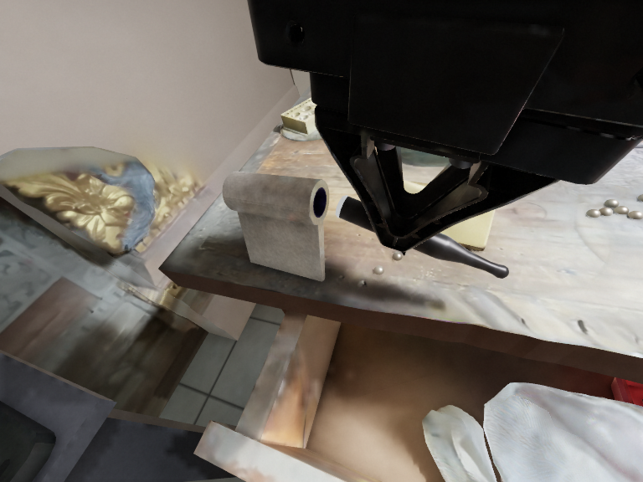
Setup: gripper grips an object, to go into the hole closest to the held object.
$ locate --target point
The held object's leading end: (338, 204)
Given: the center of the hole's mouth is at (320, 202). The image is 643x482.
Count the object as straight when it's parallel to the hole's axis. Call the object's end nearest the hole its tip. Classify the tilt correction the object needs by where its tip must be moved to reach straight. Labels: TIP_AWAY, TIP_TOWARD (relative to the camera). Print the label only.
TIP_AWAY
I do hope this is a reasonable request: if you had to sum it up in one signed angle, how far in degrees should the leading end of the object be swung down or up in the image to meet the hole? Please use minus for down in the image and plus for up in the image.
-14.1°
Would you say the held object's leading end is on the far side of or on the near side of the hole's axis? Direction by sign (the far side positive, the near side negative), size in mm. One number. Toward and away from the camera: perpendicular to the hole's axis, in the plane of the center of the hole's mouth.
-0.6
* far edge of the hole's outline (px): (325, 203)
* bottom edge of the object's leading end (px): (334, 215)
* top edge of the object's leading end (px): (342, 194)
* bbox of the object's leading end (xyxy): [333, 194, 342, 214]
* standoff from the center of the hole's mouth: 11.3 mm
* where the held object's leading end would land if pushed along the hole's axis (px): (319, 202)
